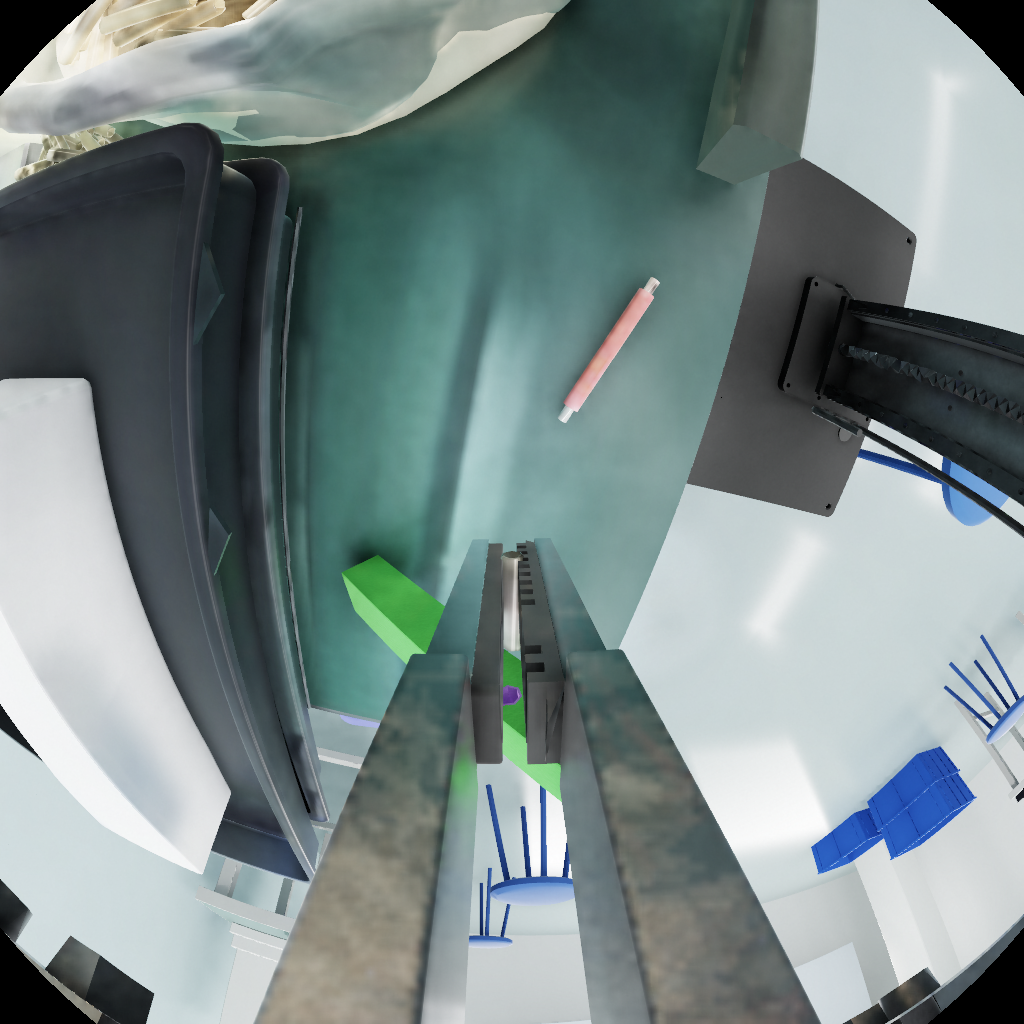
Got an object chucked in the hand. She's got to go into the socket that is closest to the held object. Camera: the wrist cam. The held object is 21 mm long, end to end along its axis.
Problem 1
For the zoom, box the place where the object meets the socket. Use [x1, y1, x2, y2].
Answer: [400, 560, 640, 800]
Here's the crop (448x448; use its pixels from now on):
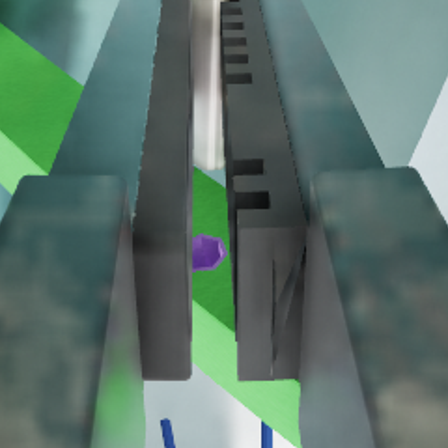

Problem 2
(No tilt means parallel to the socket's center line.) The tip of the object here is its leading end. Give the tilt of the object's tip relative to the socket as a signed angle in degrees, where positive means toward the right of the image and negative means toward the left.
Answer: -7°

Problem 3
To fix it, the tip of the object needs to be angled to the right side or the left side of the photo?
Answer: It needs to be angled to the right side.
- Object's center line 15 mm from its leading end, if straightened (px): (196, 56)
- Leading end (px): (211, 161)
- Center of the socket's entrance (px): (201, 252)
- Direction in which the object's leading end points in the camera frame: [0.01, 0.96, 0.29]
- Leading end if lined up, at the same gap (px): (188, 177)

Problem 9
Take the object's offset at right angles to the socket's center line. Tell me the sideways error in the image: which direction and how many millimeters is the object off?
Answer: Right, 3 mm

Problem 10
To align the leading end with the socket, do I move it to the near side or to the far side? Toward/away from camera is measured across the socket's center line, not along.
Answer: Near side

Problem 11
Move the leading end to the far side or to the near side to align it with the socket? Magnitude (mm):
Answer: Near side, 2 mm

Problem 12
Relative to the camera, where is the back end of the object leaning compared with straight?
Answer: Away from the camera

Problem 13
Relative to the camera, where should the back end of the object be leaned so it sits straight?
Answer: Toward the camera
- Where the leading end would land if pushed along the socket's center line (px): (223, 237)
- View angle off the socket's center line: 41°

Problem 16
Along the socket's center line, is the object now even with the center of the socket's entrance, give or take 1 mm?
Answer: No
